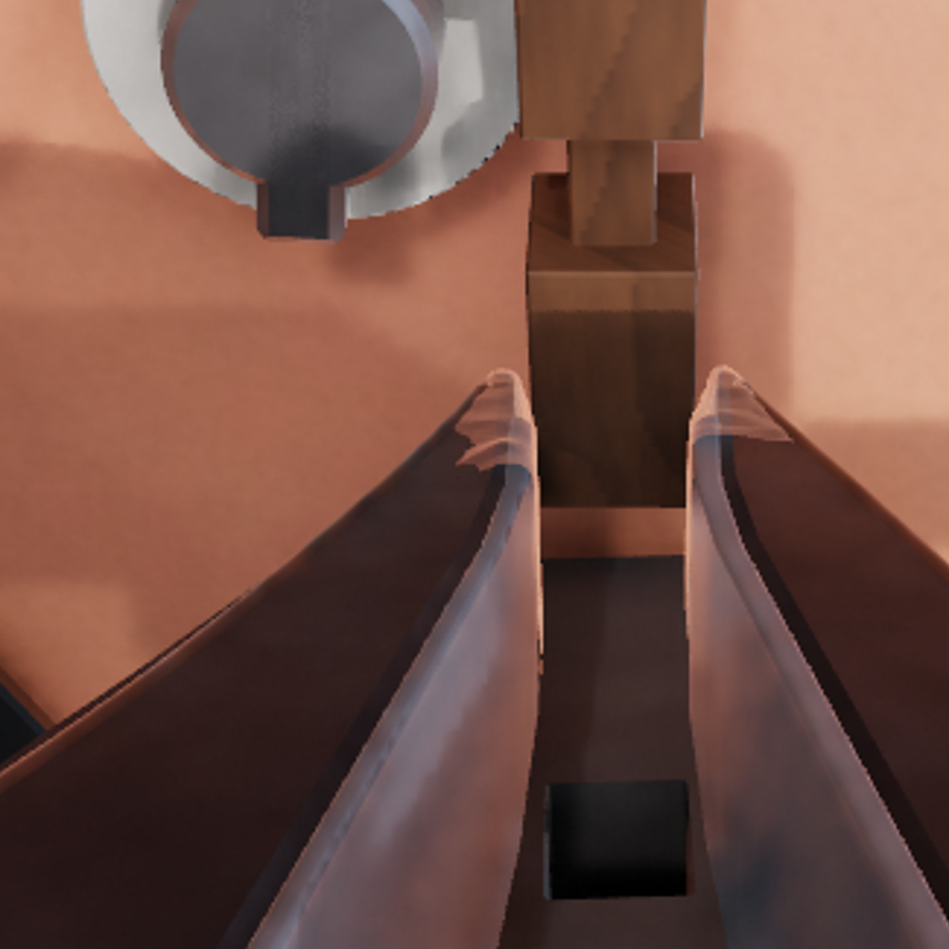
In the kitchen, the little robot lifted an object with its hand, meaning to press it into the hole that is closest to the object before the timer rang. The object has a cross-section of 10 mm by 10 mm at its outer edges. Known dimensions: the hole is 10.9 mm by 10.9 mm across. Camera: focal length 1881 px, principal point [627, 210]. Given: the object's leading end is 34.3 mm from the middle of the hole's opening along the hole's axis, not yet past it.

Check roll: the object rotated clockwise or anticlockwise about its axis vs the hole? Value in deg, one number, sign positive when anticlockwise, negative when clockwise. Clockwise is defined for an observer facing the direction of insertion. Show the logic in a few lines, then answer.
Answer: Across its leading end, its midline runs from [537, 454] to [689, 455]
Matched to the hole, that would run from [537, 456] to [689, 453]
So it's rolled about 2° clockwise
So: -2
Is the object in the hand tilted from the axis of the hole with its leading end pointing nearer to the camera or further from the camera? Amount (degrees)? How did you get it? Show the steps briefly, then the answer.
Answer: If it were straight, the object would be seen about 52° from end-on
It's seen about 45° from end-on
Its tail end leans 52 - 45 = 7° nearer to the camera, so its leading end points further from the camera
So: 7° further
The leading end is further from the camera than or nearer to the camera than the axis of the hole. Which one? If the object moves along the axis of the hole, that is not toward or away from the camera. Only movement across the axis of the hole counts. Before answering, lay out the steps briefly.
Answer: Leading end at [613, 455], hole at [618, 837]
Gap along the axis ≈ 34.3 mm
Pushed straight in, it lands at [621, 820]
Its miss has a component of 17.1 px further from the camera
Scale that way ≈ 10.53 px/mm
Offset = 17.1 / 10.53 = 1.6 mm
So: Further
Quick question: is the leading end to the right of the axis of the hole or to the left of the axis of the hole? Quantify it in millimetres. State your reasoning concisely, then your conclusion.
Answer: Leading end at [613, 455], hole at [618, 837]
Gap along the axis ≈ 34.3 mm
Pushed straight in, it lands at [621, 820]
Its miss has a component of 3.5 px to the right
Scale that way ≈ 13.39 px/mm
Offset = 3.5 / 13.39 = 0.3 mm
So: 0.3 mm right
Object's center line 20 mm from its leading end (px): [612, 214]
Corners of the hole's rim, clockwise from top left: [545, 784], [687, 779], [695, 895], [543, 900]
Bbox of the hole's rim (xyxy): [543, 779, 695, 900]
